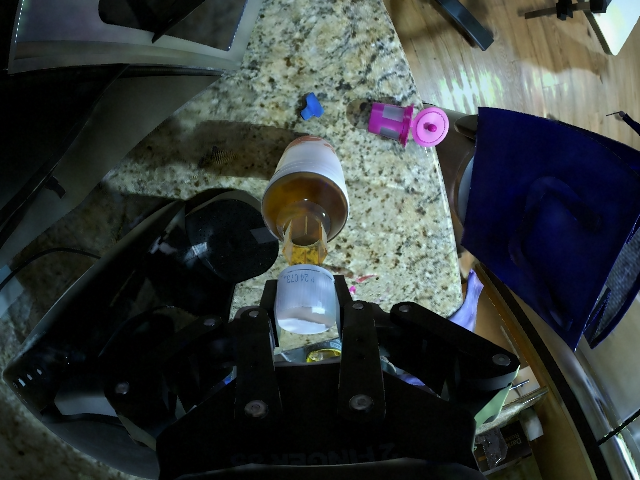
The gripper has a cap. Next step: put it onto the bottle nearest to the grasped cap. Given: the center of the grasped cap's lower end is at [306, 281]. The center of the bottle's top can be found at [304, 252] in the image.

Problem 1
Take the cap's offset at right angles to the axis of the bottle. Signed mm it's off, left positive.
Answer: -1.5 mm

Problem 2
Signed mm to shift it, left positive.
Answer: 1.5 mm

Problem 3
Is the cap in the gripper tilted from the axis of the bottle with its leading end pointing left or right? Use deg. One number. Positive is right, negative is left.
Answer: -1

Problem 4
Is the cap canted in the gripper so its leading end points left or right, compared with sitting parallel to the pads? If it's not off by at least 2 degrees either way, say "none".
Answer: right

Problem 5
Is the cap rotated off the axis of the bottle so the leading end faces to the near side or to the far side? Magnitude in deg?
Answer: 15 degrees to the near side

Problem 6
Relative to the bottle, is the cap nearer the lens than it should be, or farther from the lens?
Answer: Farther

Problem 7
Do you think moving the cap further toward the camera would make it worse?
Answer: No
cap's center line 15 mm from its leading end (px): [305, 305]
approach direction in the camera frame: [-0.01, -0.51, 0.86]
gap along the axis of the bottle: 15.9 mm
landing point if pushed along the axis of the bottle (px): [306, 264]
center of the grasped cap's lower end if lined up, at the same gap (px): [303, 269]
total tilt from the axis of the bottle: 15 degrees
